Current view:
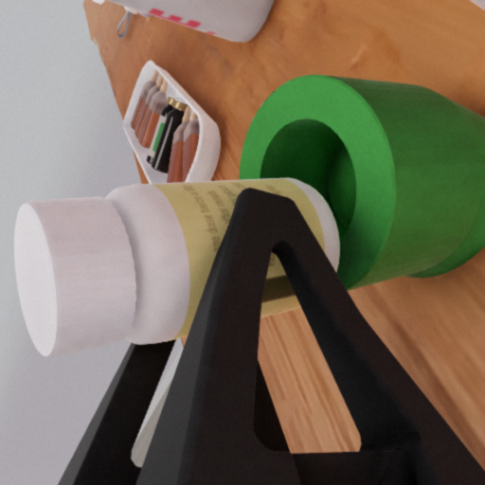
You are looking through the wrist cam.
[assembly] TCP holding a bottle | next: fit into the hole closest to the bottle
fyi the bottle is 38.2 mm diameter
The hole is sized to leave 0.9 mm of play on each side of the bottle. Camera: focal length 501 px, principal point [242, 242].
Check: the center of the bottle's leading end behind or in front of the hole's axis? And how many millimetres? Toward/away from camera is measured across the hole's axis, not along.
Behind, 3.4 mm
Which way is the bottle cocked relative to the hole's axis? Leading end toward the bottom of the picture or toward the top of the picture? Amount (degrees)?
Down, 1°
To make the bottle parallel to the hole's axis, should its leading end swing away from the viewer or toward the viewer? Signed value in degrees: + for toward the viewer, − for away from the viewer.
-1
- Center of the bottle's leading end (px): [297, 241]
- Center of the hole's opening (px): [302, 189]
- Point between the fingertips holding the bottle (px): [228, 226]
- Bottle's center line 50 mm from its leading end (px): [142, 264]
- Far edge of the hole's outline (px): [260, 197]
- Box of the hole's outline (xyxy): [259, 118, 355, 256]
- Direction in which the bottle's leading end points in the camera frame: [0.81, -0.11, 0.58]
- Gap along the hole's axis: 1.5 mm
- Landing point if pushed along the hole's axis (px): [301, 241]
